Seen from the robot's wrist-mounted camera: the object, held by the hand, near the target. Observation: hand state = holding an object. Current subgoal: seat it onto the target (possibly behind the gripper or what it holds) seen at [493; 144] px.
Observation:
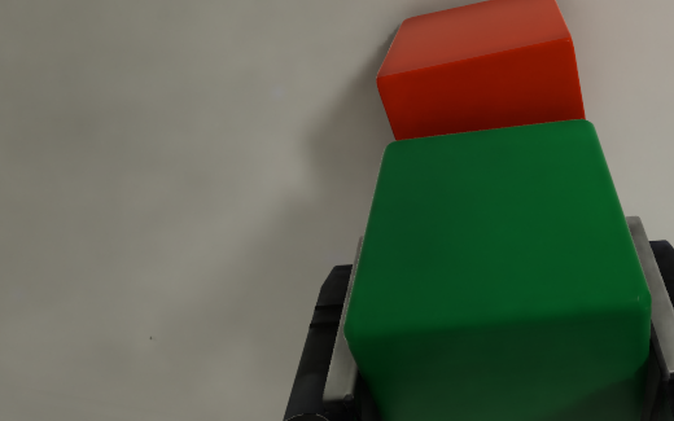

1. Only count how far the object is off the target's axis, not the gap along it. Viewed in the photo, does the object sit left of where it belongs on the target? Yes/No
No

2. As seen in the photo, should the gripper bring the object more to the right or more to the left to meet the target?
It should bring it more to the left.

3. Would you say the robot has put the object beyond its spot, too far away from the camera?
Yes

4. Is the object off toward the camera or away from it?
away

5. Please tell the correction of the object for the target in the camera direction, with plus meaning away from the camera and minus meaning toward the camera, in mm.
-14.4 mm

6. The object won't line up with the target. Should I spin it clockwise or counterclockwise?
Spin it 5° counterclockwise.

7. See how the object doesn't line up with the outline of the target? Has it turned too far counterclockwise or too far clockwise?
clockwise

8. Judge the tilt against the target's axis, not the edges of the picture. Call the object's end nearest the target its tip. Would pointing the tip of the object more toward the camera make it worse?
Yes

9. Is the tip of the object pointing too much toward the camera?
Yes

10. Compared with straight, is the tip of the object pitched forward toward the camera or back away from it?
The tip is pitched forward toward the camera.
